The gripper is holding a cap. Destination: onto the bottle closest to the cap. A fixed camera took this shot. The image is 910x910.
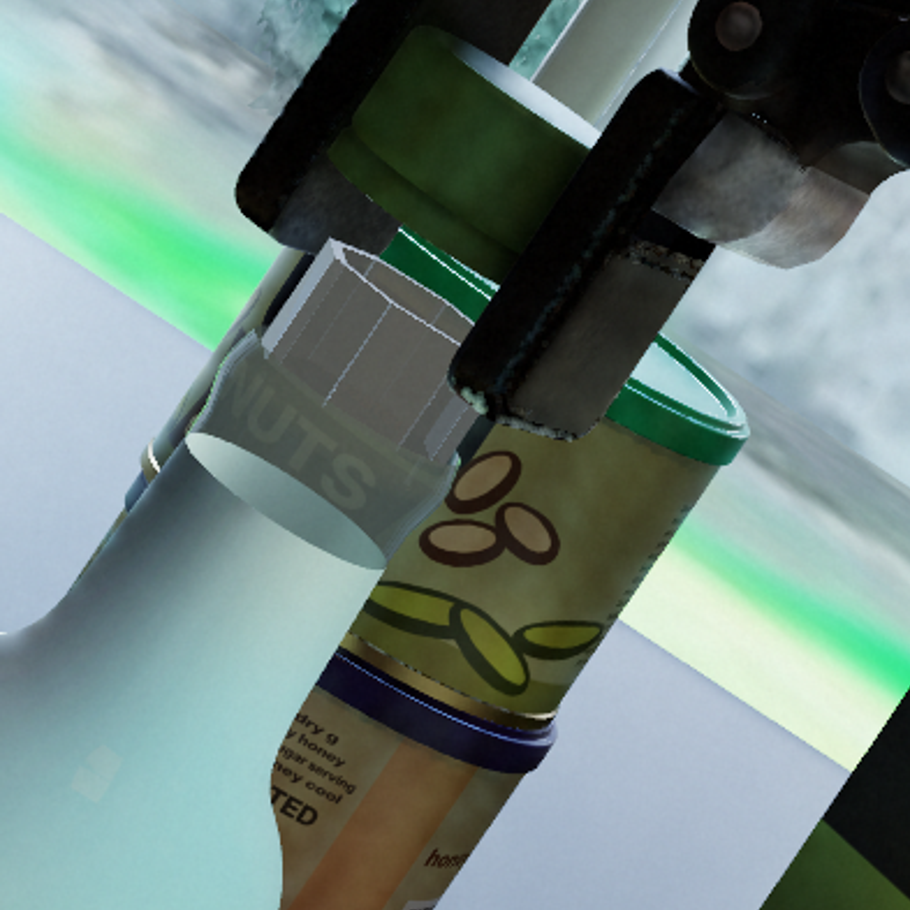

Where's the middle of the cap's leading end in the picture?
[442, 230]
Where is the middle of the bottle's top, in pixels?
[420, 302]
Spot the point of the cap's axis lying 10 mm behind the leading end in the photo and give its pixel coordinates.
[499, 147]
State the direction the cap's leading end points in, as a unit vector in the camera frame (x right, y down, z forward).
[-0.57, 0.82, 0.07]
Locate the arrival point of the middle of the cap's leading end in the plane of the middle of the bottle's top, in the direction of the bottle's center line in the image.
[401, 291]
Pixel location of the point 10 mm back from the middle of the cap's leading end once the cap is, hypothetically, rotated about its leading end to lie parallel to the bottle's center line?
[498, 147]
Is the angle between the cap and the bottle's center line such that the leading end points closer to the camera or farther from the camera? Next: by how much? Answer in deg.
1 degree closer
